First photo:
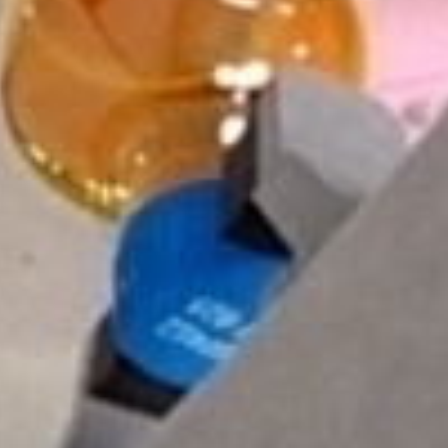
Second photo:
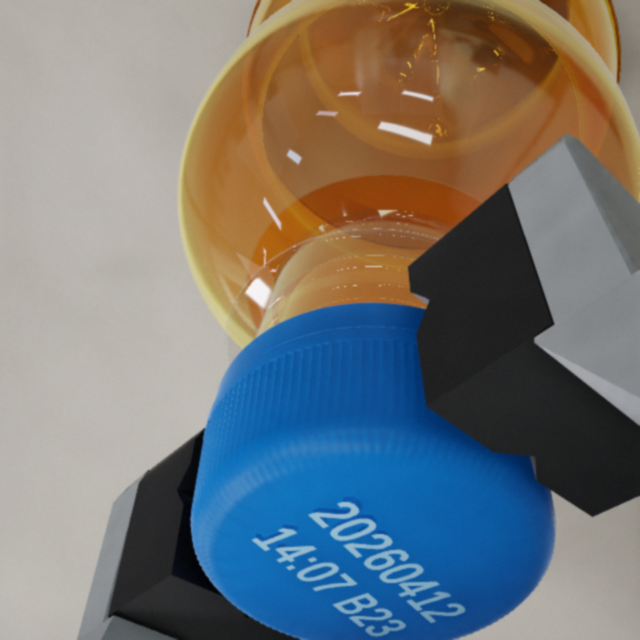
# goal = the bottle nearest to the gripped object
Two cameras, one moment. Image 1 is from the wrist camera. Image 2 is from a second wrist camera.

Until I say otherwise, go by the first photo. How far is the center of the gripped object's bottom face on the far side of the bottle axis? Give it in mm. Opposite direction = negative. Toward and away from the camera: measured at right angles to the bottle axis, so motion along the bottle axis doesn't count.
0.2
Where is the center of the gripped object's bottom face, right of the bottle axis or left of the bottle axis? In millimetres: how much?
Right, 0.3 mm
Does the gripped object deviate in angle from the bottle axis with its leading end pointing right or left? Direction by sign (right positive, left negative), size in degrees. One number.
6
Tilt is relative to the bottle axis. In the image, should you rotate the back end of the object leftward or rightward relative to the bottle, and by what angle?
Rightward, 6°
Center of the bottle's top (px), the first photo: (215, 223)
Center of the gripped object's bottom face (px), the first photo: (222, 248)
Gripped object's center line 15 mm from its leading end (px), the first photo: (227, 341)
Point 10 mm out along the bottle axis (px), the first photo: (226, 280)
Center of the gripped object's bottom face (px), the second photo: (370, 423)
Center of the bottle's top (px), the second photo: (378, 393)
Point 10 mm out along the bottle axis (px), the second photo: (366, 474)
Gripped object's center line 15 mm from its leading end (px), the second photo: (370, 572)
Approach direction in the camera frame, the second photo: [0.16, -0.60, 0.78]
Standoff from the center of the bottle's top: 4.4 mm
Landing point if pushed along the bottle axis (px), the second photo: (375, 391)
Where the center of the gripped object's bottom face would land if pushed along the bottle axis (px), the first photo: (217, 224)
